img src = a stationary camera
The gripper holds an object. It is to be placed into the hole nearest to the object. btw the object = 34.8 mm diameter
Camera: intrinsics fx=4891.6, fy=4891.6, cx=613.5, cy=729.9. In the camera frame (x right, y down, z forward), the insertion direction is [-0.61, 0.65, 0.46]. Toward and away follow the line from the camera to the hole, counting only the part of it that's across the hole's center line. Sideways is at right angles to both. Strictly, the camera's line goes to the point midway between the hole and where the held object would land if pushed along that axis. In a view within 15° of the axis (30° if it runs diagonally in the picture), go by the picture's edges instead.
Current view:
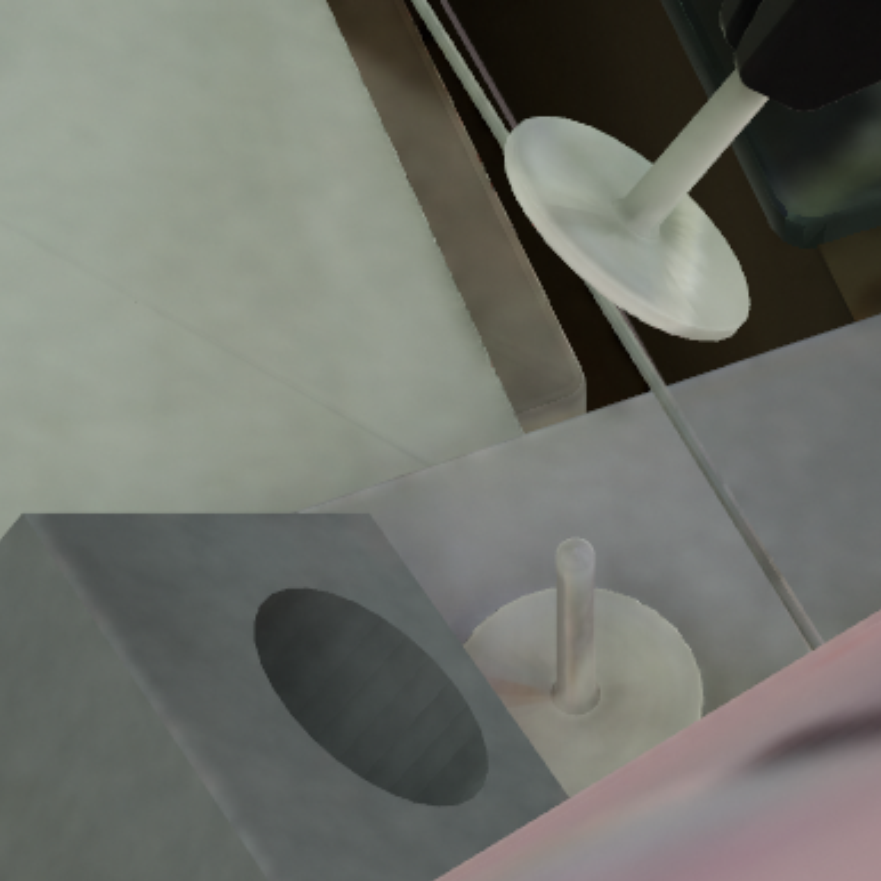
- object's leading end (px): x=622, y=234
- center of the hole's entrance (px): x=372, y=695
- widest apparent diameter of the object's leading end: 300 px
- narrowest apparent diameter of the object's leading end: 119 px
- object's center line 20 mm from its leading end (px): x=727, y=113
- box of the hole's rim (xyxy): [254, 587, 487, 806]
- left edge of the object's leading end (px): x=509, y=134
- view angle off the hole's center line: 61°
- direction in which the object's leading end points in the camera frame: [-0.60, 0.65, 0.46]
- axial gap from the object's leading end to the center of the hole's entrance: 69.0 mm
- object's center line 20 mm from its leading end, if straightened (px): x=727, y=113
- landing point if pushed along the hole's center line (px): x=281, y=623

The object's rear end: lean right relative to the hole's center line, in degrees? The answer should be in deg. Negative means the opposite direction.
0

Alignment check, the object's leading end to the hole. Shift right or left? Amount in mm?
right, 14.3 mm

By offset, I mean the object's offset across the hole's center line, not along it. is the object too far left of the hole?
yes
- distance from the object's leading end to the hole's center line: 14.3 mm
